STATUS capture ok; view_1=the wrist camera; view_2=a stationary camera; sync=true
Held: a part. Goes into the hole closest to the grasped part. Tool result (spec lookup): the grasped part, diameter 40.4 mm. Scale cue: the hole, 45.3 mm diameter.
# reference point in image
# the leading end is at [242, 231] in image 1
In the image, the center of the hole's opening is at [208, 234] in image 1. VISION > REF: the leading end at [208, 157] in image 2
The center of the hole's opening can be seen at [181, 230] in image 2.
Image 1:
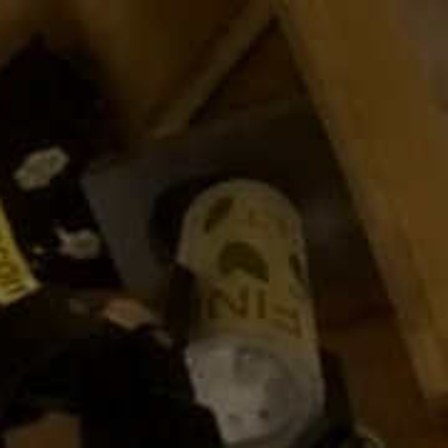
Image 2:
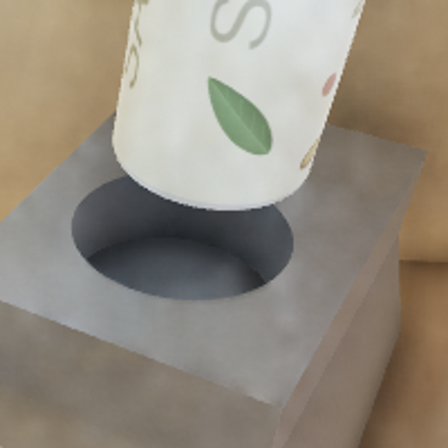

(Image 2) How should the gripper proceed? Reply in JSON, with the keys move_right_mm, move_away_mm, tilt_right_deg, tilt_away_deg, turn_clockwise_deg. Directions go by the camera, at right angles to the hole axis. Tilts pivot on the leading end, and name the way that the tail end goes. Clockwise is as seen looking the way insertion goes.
{"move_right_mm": -3.0, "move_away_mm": -13.1, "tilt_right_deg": -3, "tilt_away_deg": 0, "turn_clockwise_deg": 0}
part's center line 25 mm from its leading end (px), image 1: [241, 267]
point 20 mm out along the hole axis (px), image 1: [203, 258]
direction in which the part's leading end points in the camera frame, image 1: [0.05, -0.48, 0.88]
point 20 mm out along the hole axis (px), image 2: [195, 144]
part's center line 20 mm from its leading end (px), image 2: [230, 67]
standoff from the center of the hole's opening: 9.6 mm
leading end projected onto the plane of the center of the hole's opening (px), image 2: [201, 197]
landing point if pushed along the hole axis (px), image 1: [243, 221]

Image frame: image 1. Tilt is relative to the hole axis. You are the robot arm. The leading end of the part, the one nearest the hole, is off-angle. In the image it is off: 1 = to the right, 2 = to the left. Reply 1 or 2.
2
